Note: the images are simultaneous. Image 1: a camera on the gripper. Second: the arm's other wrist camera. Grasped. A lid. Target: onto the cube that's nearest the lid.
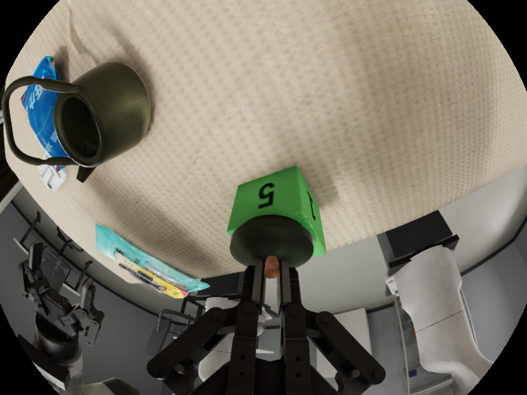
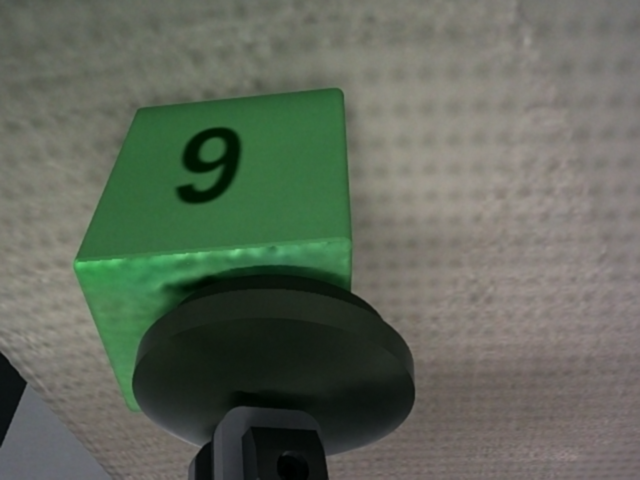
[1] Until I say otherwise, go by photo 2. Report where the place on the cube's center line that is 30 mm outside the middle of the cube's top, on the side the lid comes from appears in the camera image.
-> (204, 458)
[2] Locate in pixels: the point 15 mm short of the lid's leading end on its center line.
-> (274, 401)
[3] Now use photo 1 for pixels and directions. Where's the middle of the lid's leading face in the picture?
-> (272, 237)
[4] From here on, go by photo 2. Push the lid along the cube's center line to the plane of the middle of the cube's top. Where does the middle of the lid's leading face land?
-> (278, 341)
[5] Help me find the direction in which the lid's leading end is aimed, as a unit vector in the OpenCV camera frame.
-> [0.01, -0.72, 0.70]
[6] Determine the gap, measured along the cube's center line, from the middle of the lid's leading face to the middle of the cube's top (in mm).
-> 1.9 mm
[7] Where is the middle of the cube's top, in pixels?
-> (221, 344)
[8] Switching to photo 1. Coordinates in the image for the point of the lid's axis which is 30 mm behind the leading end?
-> (271, 270)
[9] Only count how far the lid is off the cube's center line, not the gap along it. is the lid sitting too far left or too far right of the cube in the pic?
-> too far left
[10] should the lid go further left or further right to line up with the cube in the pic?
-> further right
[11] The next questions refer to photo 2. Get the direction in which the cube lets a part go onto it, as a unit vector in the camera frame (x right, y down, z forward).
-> [0.00, -0.71, 0.71]
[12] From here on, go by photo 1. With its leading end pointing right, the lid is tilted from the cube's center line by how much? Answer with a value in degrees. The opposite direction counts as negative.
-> -1
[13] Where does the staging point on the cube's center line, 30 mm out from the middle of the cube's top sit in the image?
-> (279, 275)
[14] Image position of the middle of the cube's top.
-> (279, 245)
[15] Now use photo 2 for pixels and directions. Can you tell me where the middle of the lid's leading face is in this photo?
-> (278, 347)
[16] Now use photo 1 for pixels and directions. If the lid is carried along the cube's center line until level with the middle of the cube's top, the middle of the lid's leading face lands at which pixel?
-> (272, 236)
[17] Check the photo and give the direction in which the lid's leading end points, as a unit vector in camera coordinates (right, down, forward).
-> [0.05, -0.66, 0.75]
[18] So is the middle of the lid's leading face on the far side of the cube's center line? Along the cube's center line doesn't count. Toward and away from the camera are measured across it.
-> no
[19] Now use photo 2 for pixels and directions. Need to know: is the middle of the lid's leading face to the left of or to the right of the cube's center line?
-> right
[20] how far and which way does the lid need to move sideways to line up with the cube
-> 14.4 mm left
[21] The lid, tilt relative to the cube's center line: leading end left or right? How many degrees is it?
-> 0°
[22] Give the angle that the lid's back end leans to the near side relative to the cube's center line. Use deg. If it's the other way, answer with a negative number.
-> -1
